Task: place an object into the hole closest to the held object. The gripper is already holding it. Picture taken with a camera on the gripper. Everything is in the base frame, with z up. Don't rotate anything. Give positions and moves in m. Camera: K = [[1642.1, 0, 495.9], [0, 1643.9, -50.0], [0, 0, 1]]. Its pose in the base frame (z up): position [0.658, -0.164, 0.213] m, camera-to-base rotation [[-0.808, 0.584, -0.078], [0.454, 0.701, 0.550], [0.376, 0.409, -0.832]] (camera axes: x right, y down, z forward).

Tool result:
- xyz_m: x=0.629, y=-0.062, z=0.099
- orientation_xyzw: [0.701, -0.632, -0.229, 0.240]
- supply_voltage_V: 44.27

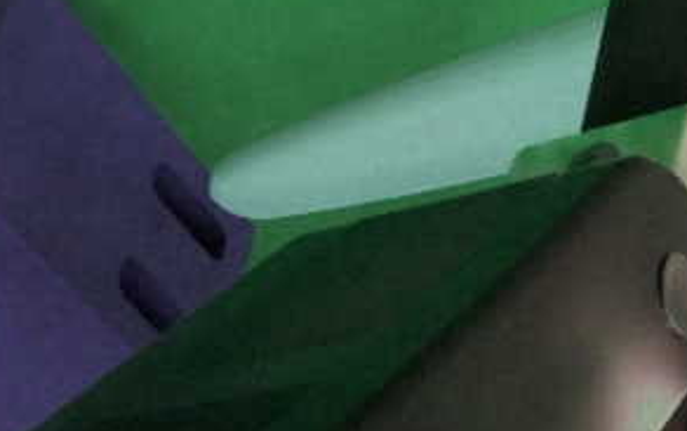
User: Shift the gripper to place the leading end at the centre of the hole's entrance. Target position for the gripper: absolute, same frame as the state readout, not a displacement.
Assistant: x=0.633, y=-0.062, z=0.098

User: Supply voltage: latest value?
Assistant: 44.27 V

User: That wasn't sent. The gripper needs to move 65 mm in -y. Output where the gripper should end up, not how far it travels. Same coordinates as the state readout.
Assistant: x=0.629, y=-0.127, z=0.099
